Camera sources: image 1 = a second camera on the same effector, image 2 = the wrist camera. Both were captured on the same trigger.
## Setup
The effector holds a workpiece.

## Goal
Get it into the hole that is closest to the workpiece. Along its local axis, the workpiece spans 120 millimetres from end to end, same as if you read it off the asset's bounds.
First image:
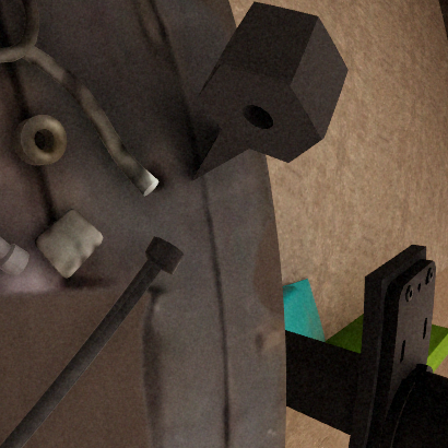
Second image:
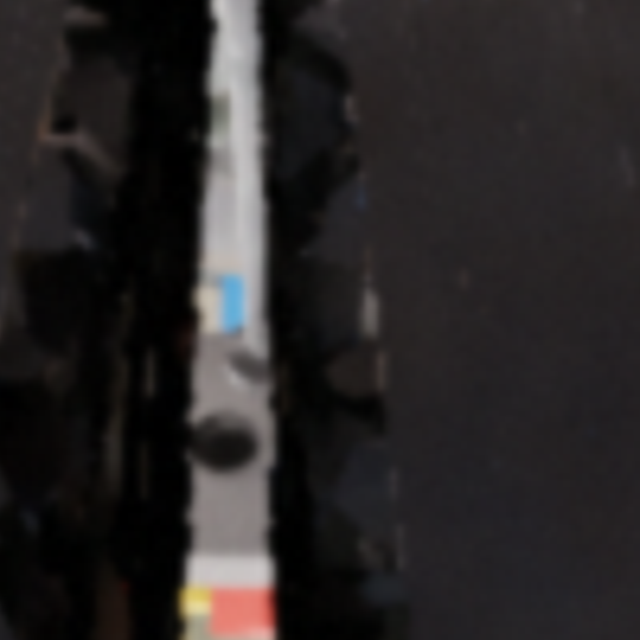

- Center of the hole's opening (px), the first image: (257, 117)
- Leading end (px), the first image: (169, 244)
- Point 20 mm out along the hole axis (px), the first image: (226, 178)
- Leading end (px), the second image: (267, 365)
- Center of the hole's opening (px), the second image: (223, 442)
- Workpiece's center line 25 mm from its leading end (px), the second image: (260, 263)
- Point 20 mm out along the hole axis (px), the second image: (214, 403)
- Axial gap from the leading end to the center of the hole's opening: 43 mm
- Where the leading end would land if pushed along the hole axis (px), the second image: (277, 455)
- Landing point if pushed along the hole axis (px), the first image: (249, 97)
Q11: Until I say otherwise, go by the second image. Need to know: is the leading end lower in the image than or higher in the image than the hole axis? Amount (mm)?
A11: 2 mm lower
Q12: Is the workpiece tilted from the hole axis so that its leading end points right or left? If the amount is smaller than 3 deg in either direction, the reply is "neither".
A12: neither
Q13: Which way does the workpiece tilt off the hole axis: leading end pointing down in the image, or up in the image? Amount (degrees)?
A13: 7 deg down
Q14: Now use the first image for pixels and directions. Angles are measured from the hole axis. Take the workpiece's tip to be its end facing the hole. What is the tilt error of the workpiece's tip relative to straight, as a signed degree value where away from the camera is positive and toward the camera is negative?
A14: -5°
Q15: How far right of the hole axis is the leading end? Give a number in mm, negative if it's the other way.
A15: -4
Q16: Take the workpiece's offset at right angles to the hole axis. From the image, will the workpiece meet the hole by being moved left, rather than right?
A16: No
